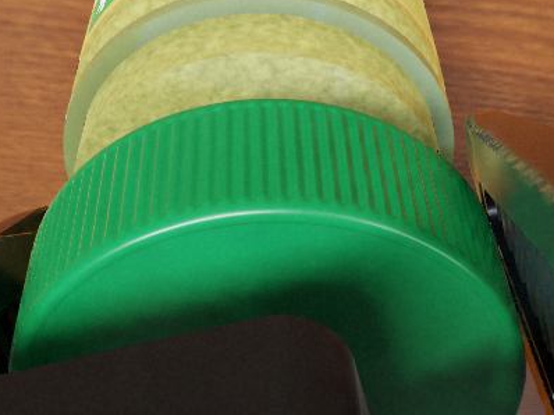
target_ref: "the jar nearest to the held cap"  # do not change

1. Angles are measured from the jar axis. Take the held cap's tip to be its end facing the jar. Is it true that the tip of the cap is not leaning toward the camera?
Yes
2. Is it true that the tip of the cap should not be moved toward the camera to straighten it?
No
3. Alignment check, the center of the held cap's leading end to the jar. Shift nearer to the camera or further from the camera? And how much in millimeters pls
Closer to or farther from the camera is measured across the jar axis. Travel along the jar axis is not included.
0.0 mm
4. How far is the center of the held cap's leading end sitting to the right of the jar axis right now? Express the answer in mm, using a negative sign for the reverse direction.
0.7
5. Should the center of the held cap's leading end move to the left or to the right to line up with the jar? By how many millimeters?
Left, 0.7 mm
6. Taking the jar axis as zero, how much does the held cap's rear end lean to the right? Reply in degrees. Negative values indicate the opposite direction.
1
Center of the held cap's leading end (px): (264, 285)
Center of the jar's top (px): (259, 206)
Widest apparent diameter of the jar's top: 376 px
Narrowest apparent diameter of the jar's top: 274 px
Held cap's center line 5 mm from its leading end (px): (265, 312)
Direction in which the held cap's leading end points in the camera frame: [-0.03, -0.50, 0.86]
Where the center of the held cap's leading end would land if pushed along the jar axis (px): (263, 206)
